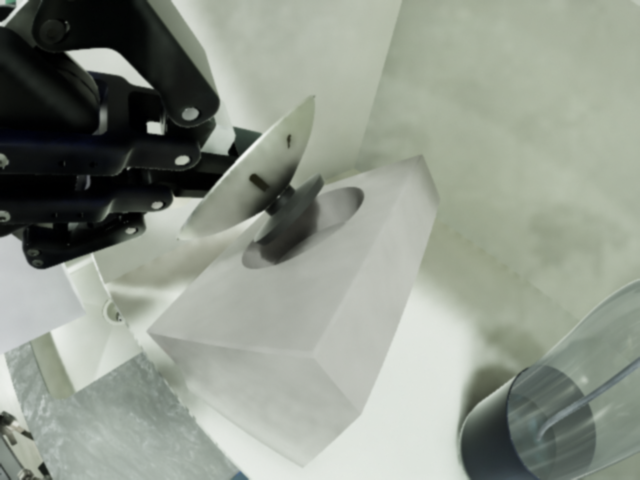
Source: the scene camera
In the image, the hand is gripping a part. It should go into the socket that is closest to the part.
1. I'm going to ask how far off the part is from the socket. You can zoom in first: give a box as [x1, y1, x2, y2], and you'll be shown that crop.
[170, 130, 380, 340]
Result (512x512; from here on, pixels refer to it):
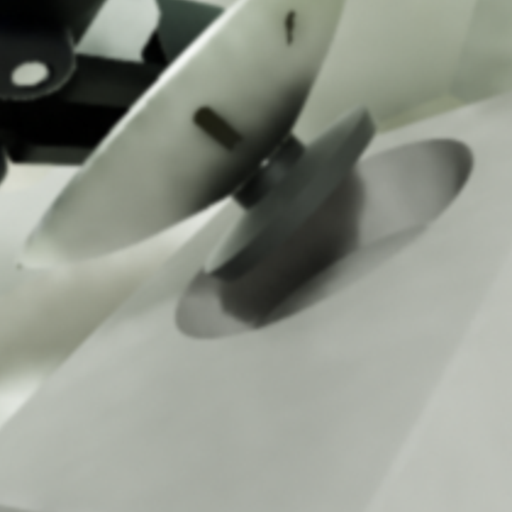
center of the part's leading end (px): (298, 200)
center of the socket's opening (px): (318, 229)
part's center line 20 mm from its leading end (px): (218, 123)
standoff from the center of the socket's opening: 7 mm
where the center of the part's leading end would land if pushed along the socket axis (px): (317, 231)
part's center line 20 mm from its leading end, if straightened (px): (241, 106)
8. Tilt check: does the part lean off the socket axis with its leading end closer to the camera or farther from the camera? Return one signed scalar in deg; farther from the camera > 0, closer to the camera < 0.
-6
